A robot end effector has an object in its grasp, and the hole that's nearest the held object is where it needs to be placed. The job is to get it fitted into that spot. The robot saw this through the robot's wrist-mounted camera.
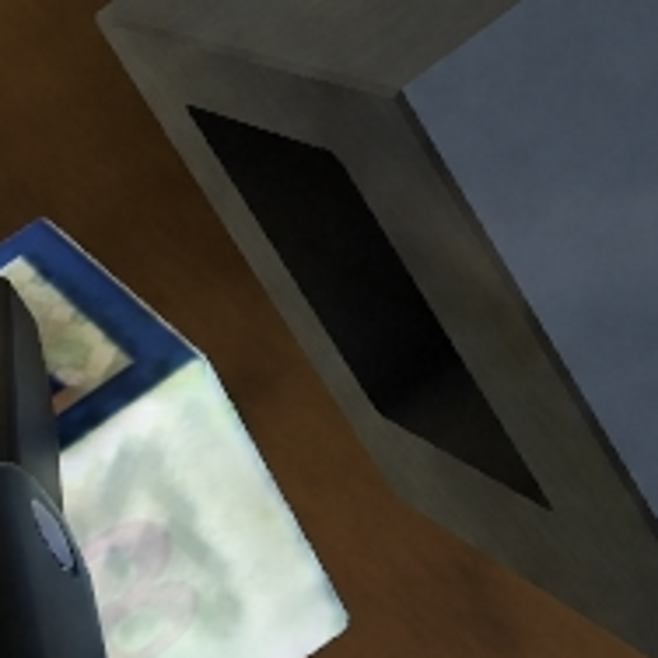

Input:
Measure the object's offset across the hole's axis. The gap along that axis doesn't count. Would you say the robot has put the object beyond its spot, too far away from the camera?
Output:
No
